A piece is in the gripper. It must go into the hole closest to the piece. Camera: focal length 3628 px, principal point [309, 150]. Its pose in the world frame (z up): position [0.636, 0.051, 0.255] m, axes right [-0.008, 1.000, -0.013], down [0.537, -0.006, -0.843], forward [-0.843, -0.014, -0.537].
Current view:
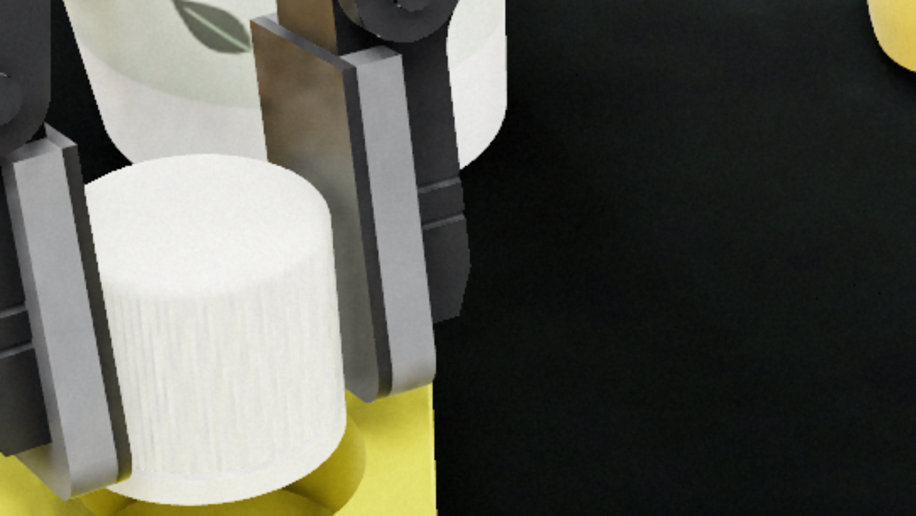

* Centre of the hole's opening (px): [217, 457]
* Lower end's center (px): [207, 428]
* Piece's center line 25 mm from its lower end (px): [187, 219]
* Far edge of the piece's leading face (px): [205, 356]
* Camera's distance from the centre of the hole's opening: 38.0 cm
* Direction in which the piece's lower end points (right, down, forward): [0.07, 0.88, 0.47]
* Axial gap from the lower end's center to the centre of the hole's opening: 3 mm
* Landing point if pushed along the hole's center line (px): [208, 447]
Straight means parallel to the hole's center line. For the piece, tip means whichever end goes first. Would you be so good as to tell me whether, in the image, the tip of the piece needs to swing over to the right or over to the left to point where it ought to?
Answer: It needs to swing 3° over to the left.
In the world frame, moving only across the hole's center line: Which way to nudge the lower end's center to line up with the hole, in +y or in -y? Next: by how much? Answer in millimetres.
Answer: +y, 1 mm
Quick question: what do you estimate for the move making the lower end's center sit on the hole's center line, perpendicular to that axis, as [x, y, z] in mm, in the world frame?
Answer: [1.8, 1.1, 0.0]
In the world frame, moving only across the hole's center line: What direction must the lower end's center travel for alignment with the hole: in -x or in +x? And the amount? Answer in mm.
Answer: +x, 2 mm
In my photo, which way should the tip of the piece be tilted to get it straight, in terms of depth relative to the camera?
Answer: Away from the camera
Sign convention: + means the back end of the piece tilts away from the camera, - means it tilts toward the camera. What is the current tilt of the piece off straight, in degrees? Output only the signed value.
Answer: +5
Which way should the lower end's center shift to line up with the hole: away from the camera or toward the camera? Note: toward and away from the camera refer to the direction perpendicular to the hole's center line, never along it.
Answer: Toward
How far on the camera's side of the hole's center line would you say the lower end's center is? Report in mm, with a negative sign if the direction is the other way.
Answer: -2
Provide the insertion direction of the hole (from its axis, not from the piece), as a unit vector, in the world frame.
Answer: [0.00, 0.00, -1.00]
